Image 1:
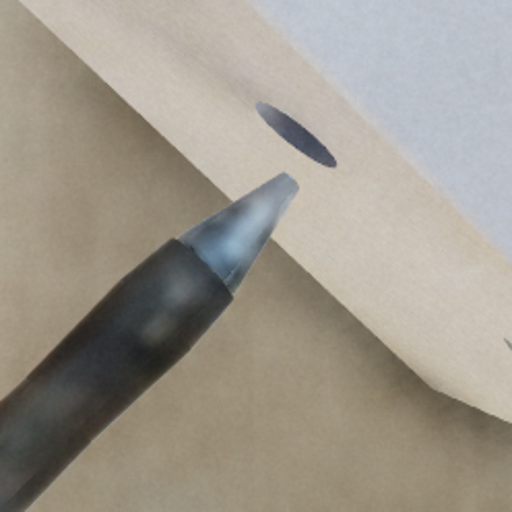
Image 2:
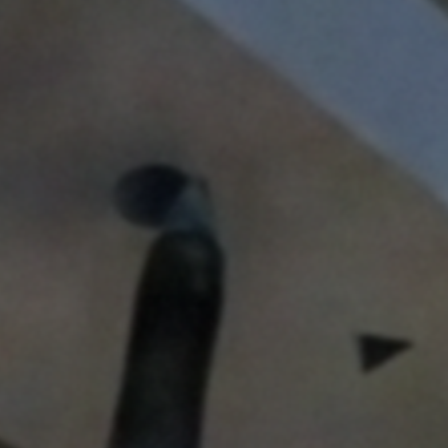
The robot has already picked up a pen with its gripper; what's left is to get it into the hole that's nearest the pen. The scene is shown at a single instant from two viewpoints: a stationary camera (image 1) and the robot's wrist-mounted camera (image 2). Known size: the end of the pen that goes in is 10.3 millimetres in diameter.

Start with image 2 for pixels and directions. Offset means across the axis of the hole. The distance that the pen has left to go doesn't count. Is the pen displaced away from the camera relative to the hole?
No
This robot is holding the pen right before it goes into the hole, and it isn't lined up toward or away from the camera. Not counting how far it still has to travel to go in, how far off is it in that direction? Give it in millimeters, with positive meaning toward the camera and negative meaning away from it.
+9 mm
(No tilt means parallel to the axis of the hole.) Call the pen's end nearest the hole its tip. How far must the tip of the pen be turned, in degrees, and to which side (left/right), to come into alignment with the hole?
6.3 degrees, left
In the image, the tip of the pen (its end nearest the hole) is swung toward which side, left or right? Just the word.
right
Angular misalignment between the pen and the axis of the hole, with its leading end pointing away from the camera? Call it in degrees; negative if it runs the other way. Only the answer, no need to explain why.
0.9
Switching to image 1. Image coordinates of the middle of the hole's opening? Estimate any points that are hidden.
[295, 135]
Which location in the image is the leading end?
[292, 179]
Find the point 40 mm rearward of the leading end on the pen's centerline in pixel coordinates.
[19, 454]
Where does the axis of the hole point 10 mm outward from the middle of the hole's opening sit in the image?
[238, 207]
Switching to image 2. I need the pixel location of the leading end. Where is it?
[198, 181]
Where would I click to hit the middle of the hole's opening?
[155, 197]
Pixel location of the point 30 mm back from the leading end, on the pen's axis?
[170, 365]
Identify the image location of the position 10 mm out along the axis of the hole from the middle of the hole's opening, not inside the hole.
[154, 254]
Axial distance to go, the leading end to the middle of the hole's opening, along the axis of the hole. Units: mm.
6 mm
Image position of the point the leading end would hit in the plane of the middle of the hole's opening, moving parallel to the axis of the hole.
[198, 147]
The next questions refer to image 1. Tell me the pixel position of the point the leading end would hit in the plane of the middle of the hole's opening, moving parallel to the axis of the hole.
[327, 134]
